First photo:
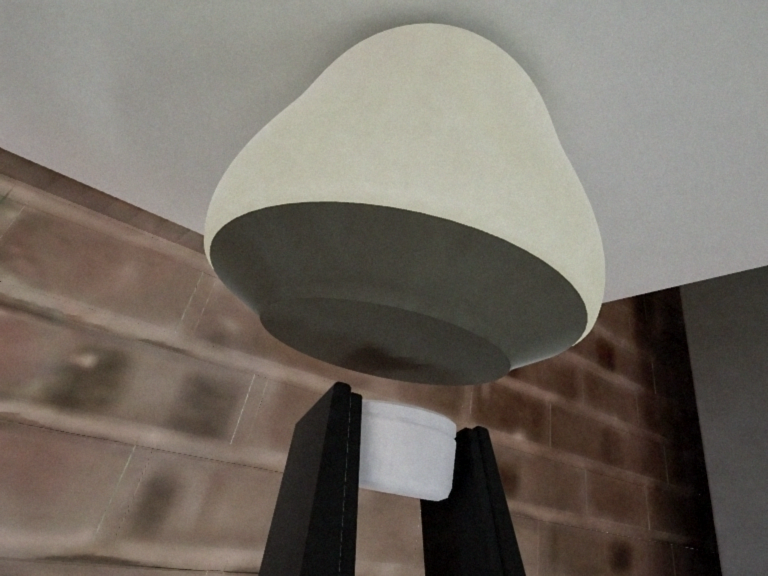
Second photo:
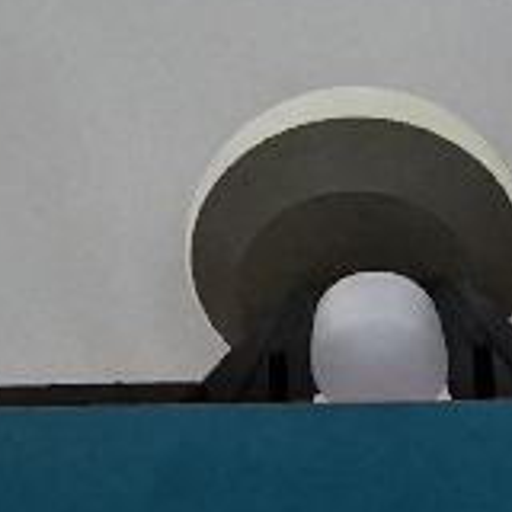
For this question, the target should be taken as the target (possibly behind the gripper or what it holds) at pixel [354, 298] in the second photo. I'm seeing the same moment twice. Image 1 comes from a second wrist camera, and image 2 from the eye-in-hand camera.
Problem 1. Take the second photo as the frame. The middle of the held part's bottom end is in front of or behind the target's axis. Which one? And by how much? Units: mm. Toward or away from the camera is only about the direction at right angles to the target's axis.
In front, 4.9 mm
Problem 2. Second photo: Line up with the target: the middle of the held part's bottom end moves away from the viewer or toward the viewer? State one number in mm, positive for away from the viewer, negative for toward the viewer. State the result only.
4.9
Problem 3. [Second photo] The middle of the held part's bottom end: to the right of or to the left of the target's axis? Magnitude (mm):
Right, 5.3 mm
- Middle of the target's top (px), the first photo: (381, 351)
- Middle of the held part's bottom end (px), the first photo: (395, 415)
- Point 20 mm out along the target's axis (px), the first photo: (366, 424)
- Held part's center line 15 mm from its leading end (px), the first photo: (387, 478)
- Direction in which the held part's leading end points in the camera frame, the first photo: [0.16, -0.86, 0.49]
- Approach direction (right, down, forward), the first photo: [0.20, -0.89, 0.42]
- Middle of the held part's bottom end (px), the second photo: (375, 324)
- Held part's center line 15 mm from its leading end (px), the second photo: (379, 366)
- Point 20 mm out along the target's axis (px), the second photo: (356, 349)
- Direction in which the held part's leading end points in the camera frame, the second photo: [0.09, -0.30, 0.95]
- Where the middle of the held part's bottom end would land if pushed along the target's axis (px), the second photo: (371, 284)
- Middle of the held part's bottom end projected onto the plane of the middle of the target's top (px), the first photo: (406, 355)
